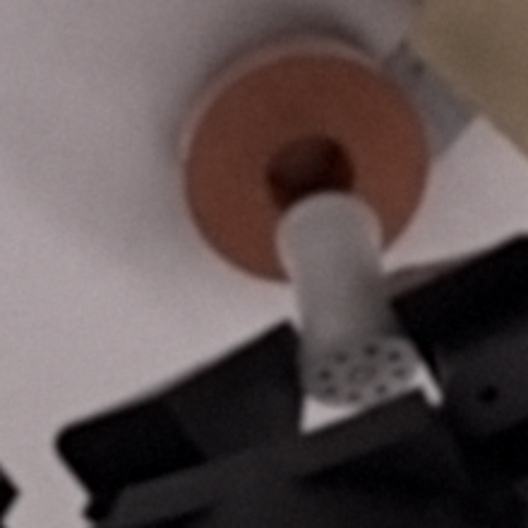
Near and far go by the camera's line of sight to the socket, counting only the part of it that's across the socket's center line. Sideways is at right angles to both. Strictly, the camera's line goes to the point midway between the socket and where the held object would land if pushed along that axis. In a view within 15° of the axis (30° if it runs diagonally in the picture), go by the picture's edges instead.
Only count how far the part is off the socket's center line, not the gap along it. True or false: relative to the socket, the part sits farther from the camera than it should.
True

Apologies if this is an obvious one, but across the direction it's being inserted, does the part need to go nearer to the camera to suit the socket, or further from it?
nearer

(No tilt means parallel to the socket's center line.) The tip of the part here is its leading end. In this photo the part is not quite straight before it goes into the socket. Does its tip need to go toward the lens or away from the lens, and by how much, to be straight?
Away from the lens, 12°

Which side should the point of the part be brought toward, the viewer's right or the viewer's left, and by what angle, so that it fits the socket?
The viewer's left, 8°

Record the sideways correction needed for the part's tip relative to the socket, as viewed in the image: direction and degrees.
Left, 8°

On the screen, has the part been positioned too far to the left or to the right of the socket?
It has been positioned too far to the left.

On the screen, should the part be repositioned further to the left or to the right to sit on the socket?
It should be repositioned further to the right.
